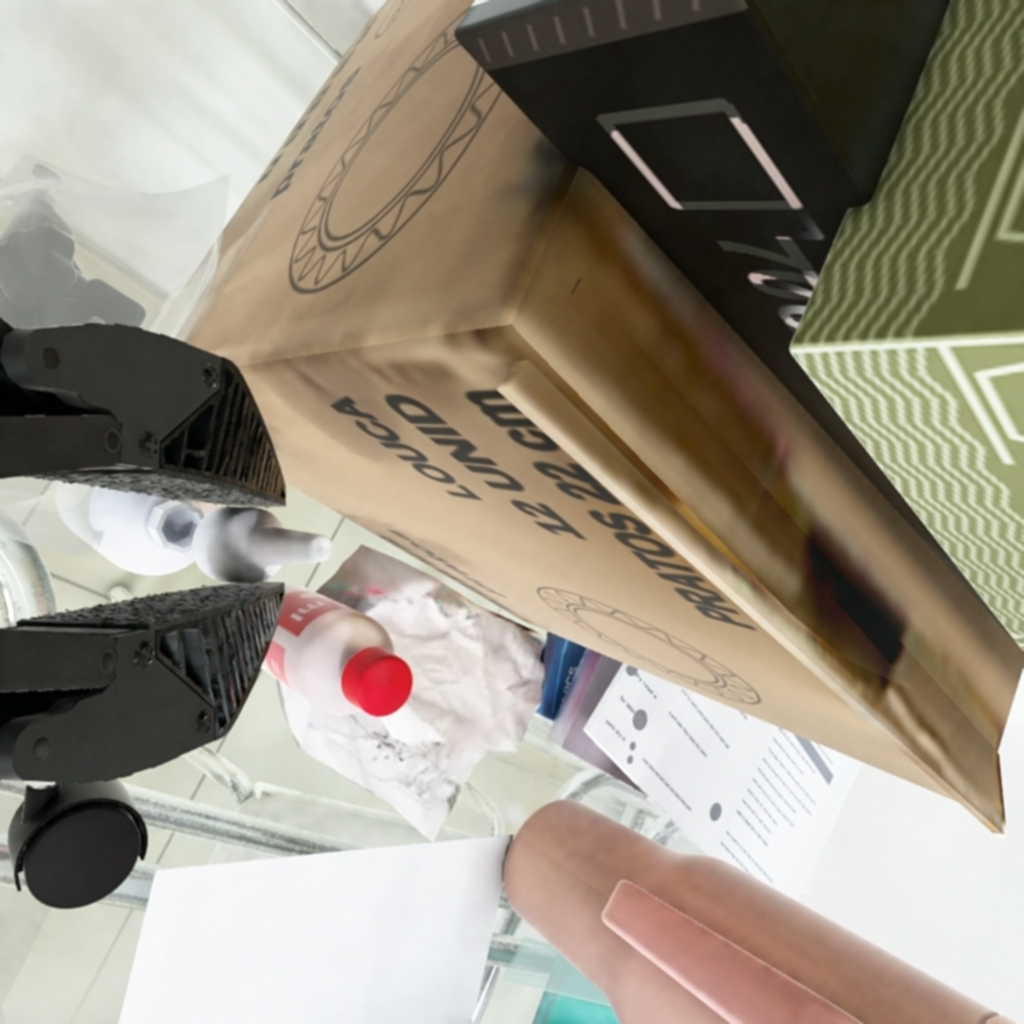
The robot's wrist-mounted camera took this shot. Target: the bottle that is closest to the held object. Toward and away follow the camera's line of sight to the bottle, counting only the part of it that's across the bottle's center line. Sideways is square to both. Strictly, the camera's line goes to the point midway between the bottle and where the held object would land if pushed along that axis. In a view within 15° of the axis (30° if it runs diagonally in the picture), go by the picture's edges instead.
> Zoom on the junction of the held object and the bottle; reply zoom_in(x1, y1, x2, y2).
zoom_in(70, 410, 300, 640)
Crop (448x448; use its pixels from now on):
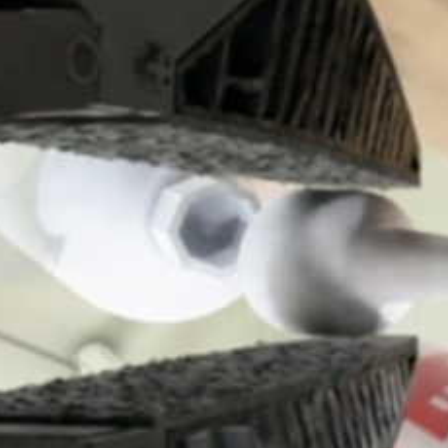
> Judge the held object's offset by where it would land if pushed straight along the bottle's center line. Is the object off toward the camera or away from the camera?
away from the camera
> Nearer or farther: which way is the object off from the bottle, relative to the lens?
Farther
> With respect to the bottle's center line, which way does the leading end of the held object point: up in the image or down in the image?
Down
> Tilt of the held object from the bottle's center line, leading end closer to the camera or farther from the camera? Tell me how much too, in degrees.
Closer, 7°
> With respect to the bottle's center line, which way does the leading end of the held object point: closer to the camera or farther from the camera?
Closer
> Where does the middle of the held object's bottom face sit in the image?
(306, 261)
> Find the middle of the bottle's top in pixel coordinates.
(220, 230)
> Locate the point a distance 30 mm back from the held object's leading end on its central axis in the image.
(433, 266)
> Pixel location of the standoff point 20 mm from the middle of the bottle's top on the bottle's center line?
(258, 247)
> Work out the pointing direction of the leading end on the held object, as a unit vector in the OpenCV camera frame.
[-0.75, 0.01, 0.66]
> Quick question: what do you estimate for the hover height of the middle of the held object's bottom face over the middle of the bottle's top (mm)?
33.9 mm
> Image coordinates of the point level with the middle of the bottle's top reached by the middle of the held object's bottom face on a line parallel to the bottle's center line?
(235, 231)
